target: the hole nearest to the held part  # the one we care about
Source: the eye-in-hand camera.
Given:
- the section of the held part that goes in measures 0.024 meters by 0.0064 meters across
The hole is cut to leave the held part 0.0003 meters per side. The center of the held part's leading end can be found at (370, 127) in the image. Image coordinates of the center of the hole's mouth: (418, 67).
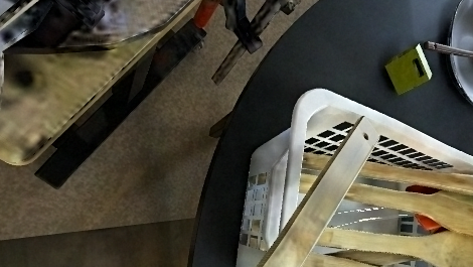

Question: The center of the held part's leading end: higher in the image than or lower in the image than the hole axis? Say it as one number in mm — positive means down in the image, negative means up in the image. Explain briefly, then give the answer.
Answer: Leading end at (370, 127), hole at (418, 67)
Gap along the axis ≈ 223.8 mm
Pushed straight in, it lands at (410, 65)
Its miss has a component of 1.9 px up in the image
Scale that way ≈ 0.85 px/mm
Offset = 1.9 / 0.85 = 2.2 mm
Answer: -2.2
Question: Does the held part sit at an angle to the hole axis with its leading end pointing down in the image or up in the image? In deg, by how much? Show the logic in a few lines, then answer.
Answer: Leading end at (370, 127)
50 mm back along its center line: (348, 157)
If it were straight, that would be at (353, 154)
The difference has a component of 4.3 px down in the image
At about 1.29 px/mm, that's 4.3 / 1.29 = 3.3 mm
Its back end leans asin(3.3 / 50) = 4° that way, so its leading end points up in the image
Answer: up, 4°
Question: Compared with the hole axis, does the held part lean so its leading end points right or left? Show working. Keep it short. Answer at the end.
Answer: Leading end at (370, 127)
50 mm back along its center line: (348, 157)
If it were straight, that would be at (353, 154)
The difference has a component of 3.5 px left
At about 1.43 px/mm, that's 3.5 / 1.43 = 2.4 mm
Its back end leans asin(2.4 / 50) = 3° that way, so its leading end points right
Answer: right
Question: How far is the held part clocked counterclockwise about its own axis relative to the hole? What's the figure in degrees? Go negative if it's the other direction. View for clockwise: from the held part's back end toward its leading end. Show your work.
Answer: Across its leading end, its midline runs from (361, 116) to (378, 138)
Matched to the hole, that would run from (363, 115) to (376, 139)
So it's rolled about 8° counterclockwise
Answer: 8
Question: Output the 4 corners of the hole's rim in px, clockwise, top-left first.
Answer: (411, 60), (417, 57), (424, 75), (419, 77)
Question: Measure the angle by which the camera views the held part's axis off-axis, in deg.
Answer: 29°
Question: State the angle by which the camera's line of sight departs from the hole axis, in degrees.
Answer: 13°
